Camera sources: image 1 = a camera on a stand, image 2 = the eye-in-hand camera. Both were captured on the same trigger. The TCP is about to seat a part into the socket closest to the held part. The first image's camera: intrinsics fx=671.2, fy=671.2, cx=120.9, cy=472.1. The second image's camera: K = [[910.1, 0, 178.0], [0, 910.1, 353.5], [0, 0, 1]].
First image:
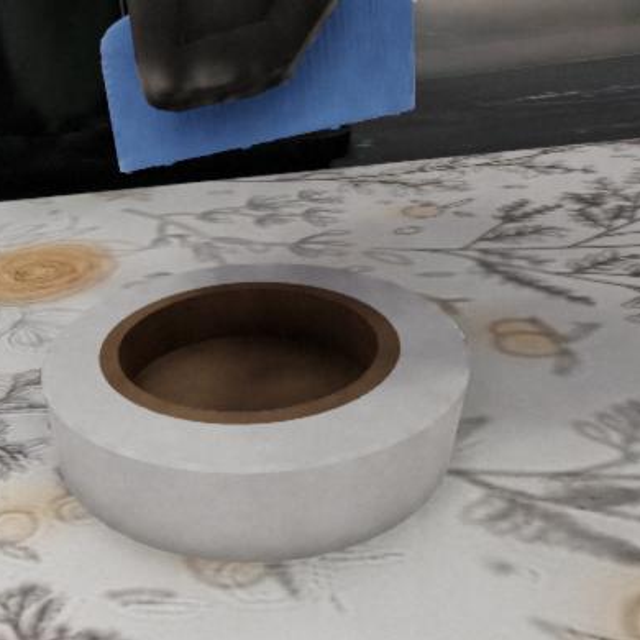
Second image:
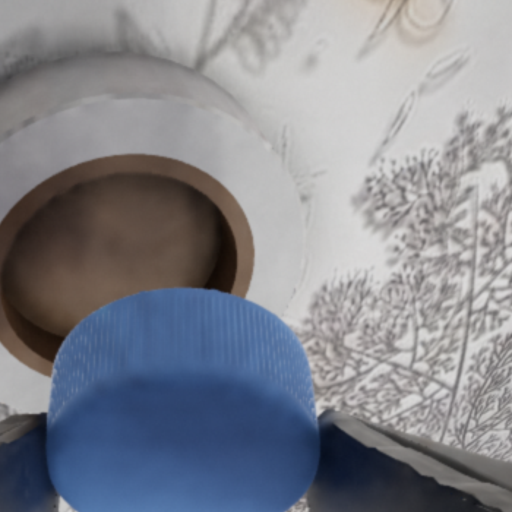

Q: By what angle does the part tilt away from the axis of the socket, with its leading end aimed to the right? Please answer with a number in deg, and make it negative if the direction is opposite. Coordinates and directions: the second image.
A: 14
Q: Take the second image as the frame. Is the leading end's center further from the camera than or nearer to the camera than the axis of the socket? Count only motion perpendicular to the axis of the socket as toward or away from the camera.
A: nearer
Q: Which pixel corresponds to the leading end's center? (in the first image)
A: (260, 144)
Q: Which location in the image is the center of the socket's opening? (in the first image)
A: (243, 341)
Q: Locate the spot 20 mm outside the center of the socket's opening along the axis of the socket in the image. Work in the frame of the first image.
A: (242, 195)
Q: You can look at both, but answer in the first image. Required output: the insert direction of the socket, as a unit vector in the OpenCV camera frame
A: [0.12, 0.78, 0.61]
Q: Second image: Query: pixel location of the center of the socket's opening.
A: (121, 280)
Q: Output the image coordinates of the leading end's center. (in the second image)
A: (181, 383)
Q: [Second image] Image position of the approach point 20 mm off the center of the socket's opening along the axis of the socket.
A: (152, 366)
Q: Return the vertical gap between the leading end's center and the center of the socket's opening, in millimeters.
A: 26 mm
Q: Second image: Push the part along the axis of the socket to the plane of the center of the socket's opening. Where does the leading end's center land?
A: (137, 268)
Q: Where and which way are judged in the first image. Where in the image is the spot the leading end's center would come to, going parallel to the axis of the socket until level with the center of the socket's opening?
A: (258, 348)
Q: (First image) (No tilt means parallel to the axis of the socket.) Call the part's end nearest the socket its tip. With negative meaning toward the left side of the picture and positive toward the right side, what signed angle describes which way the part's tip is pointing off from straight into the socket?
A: +7°
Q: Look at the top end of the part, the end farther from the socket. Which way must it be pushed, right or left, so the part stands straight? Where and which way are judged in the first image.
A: Right
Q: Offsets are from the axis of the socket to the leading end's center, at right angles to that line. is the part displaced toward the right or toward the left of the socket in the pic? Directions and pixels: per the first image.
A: toward the right
